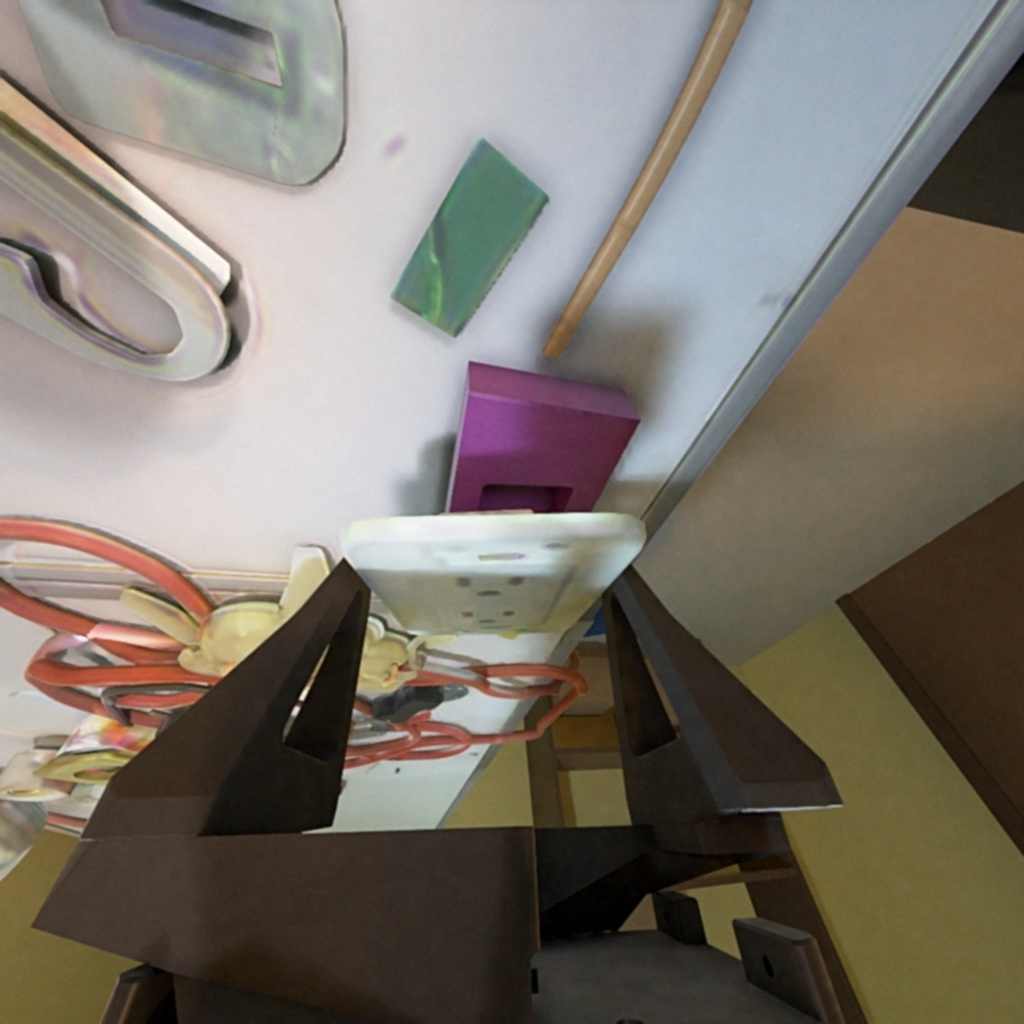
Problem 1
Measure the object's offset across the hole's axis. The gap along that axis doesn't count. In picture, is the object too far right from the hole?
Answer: No
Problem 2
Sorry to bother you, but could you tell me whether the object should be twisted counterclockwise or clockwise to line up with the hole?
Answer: Clockwise
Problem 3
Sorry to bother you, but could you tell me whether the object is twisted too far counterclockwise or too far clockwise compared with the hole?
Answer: Counterclockwise
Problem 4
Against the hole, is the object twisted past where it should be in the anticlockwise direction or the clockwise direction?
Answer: anticlockwise
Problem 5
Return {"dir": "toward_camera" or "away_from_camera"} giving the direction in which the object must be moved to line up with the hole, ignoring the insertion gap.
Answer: {"dir": "away_from_camera"}
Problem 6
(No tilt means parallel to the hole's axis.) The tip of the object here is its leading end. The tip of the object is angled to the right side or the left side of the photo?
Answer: It is angled to the right side.
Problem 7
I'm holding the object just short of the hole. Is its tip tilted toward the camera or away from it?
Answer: Toward the camera.
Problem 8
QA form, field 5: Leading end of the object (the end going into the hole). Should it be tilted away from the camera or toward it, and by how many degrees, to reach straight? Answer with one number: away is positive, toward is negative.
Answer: 14°
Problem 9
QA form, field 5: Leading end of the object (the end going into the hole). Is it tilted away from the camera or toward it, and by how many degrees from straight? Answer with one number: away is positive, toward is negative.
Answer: -14°
